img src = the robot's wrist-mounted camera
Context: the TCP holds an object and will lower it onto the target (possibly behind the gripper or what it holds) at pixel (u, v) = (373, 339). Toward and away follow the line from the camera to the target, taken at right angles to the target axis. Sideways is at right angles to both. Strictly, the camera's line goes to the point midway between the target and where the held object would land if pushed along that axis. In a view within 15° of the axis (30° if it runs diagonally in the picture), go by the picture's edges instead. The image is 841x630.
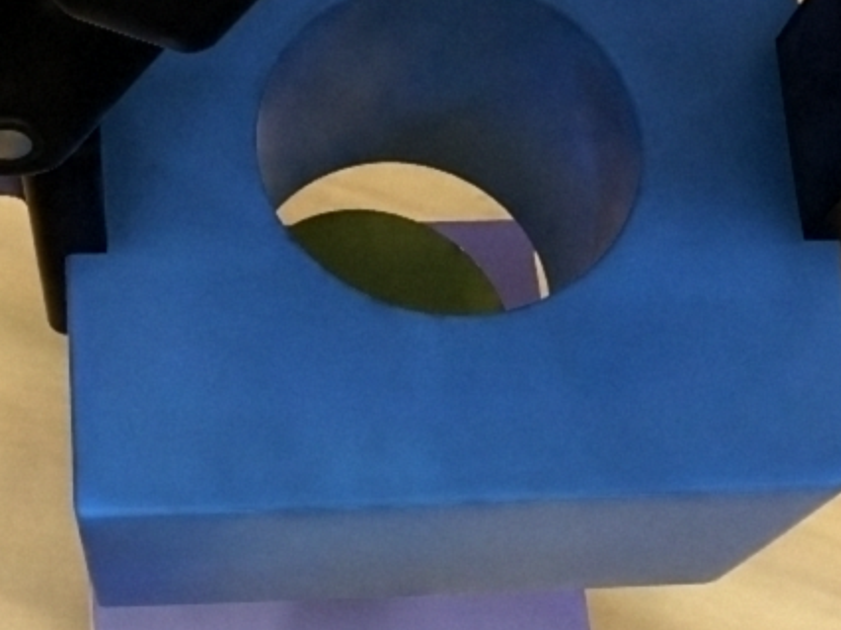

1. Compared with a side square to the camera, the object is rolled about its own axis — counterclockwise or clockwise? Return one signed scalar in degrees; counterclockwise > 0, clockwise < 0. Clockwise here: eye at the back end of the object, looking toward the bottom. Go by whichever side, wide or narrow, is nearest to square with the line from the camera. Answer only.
22
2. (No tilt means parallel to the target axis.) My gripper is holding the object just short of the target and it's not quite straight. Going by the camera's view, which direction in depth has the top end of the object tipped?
Toward the camera
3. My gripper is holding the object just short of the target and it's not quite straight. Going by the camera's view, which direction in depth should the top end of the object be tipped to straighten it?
Away from the camera
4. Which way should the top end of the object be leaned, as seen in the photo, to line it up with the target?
Right
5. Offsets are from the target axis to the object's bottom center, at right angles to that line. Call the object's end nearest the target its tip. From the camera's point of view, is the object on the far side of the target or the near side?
The far side
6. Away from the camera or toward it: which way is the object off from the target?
away
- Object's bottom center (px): (391,299)
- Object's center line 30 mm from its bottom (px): (433,178)
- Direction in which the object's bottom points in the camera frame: [-0.01, 0.28, 0.96]
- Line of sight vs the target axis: 26°
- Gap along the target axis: 8.8 mm
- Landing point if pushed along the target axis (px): (377,327)
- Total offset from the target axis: 1.8 mm
